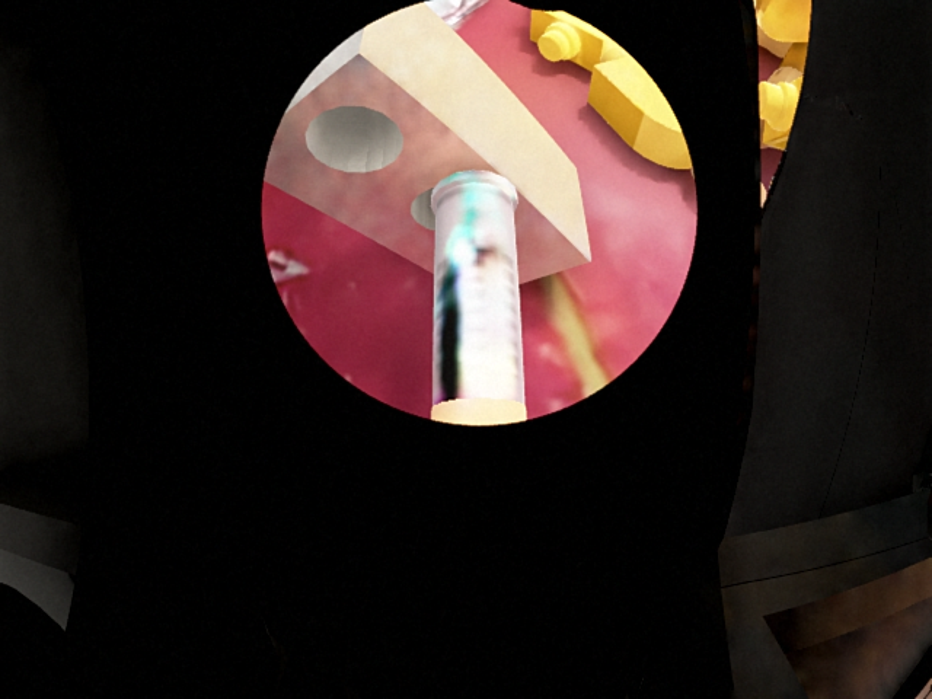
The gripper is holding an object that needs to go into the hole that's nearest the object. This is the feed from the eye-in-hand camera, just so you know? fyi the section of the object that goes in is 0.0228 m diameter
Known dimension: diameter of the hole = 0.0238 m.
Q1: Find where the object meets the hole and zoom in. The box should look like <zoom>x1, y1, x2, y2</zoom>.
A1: <zoom>280, 40, 710, 470</zoom>
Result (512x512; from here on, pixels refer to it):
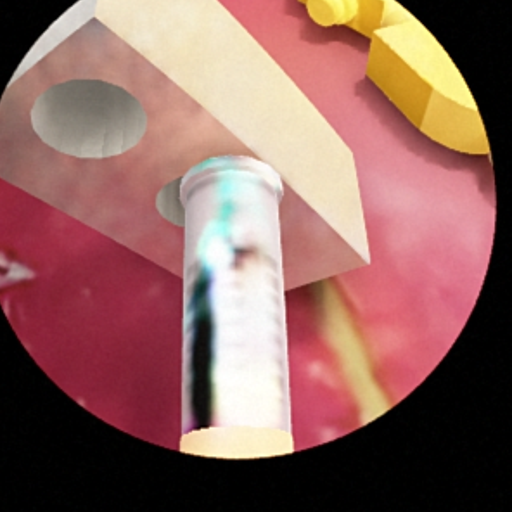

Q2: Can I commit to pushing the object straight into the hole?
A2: No. Move the object 6 mm left and 10 mm away from the camera. Then guide it straight in.

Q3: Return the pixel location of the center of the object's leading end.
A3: (230, 185)

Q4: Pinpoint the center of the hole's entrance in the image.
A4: (204, 203)

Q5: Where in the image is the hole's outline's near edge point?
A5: (203, 172)

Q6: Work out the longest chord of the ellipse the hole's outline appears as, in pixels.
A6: 99

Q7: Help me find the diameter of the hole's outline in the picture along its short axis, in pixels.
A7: 57

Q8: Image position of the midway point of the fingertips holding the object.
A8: (236, 479)

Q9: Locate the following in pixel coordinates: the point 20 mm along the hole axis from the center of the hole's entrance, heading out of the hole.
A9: (204, 274)

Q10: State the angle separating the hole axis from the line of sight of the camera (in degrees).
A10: 54

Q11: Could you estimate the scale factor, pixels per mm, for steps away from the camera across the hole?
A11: 2.4

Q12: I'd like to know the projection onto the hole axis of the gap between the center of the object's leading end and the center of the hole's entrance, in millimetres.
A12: 2

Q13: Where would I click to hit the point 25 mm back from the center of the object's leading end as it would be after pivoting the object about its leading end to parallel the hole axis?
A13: (233, 281)

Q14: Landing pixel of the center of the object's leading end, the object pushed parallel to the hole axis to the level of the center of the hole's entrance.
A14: (230, 177)
